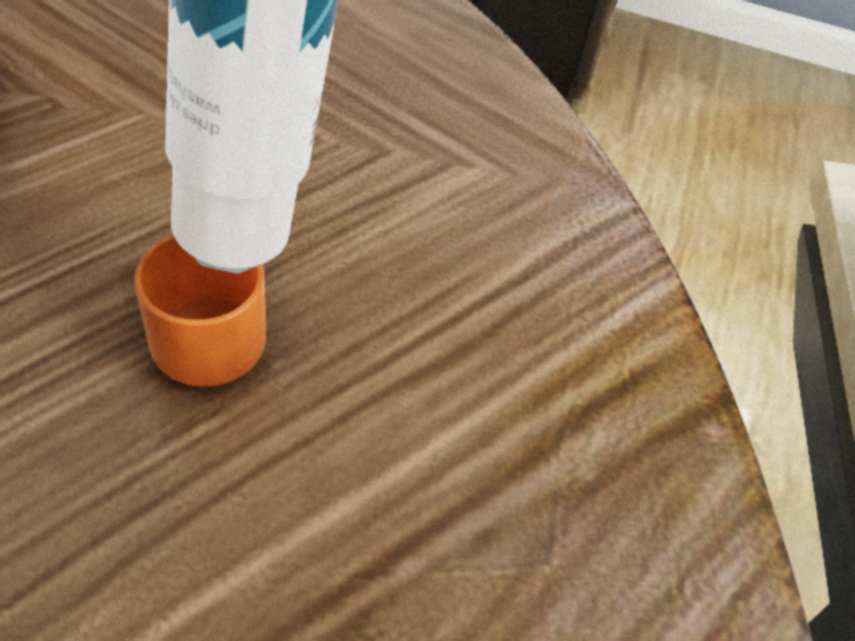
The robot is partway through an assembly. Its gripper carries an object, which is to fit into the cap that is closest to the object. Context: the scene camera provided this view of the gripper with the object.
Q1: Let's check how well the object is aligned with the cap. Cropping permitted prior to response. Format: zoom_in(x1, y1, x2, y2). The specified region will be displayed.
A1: zoom_in(0, 0, 530, 530)
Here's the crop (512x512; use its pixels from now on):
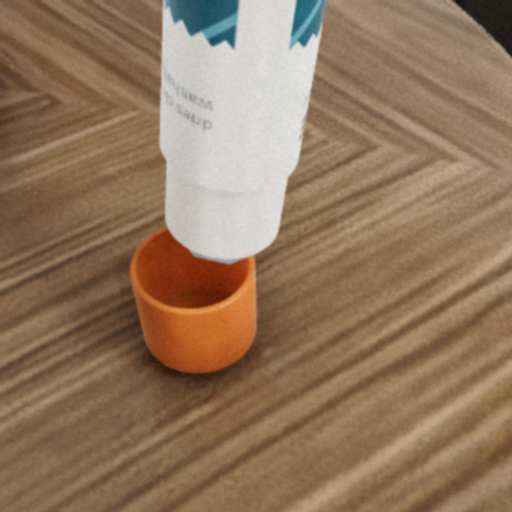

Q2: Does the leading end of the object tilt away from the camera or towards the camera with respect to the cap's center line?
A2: towards

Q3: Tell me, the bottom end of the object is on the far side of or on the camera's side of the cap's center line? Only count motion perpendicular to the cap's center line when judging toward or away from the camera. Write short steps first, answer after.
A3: Leading end at [221, 231], cap at [193, 265]
Gap along the axis ≈ 7.7 mm
Pushed straight in, it lands at [223, 255]
Its miss has a component of 6.8 px away from the camera
Scale that way ≈ 3.48 px/mm
Offset = 6.8 / 3.48 = 2.0 mm
=> far side

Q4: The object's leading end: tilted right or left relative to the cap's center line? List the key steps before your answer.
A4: Leading end at [221, 231]
50 mm back along its center line: [243, 22]
If it were straight, that would be at [204, 27]
The difference has a component of 39.2 px right
At about 6.05 px/mm, that's 39.2 / 6.05 = 6.5 mm
Its upper end leans asin(6.5 / 50) = 7° that way, so its leading end points left
=> left
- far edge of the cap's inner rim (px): [189, 224]
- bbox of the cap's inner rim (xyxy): [135, 224, 249, 308]
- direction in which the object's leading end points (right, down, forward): [-0.23, 0.64, 0.73]
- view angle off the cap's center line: 41°
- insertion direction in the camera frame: [-0.11, 0.61, 0.78]
